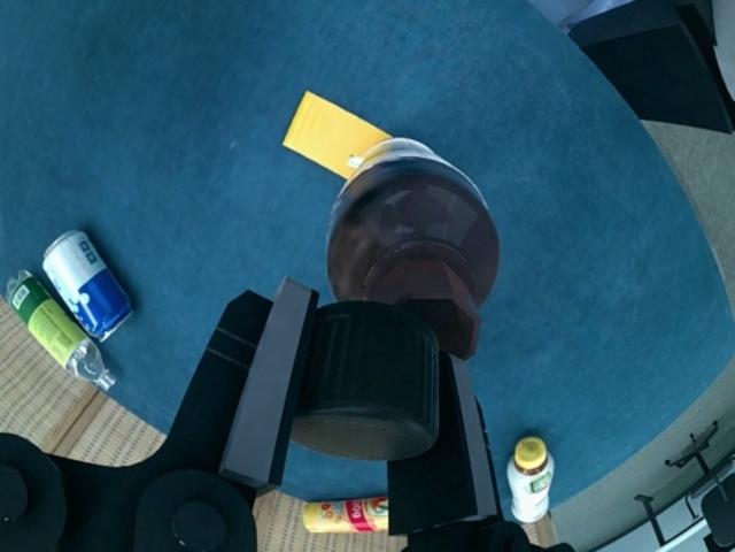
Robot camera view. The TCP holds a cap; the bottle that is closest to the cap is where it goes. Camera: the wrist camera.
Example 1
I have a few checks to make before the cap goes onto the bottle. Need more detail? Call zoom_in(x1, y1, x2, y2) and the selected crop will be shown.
zoom_in(160, 110, 520, 470)
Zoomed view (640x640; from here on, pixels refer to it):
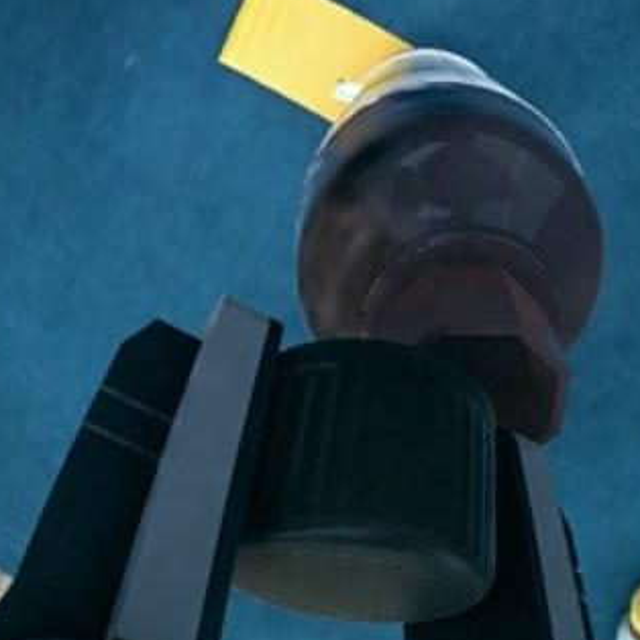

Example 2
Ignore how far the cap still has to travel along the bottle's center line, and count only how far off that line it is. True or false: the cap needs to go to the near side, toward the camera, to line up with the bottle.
False

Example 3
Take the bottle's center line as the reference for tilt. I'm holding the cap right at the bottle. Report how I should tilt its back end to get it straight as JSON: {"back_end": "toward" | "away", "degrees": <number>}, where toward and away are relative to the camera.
{"back_end": "toward", "degrees": 17.7}

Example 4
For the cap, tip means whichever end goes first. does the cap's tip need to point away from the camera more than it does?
yes

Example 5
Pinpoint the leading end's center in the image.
(364, 425)

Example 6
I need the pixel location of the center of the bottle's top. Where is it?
(474, 407)

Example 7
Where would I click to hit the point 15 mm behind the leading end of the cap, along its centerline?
(349, 546)

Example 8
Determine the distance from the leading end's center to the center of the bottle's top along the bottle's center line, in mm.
5 mm

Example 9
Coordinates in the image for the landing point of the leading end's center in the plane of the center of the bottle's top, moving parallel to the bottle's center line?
(367, 399)

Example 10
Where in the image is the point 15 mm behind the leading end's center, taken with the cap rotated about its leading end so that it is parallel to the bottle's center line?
(354, 523)

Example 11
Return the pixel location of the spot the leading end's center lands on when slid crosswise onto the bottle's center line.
(477, 433)

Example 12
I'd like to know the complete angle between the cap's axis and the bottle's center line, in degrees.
18.0°
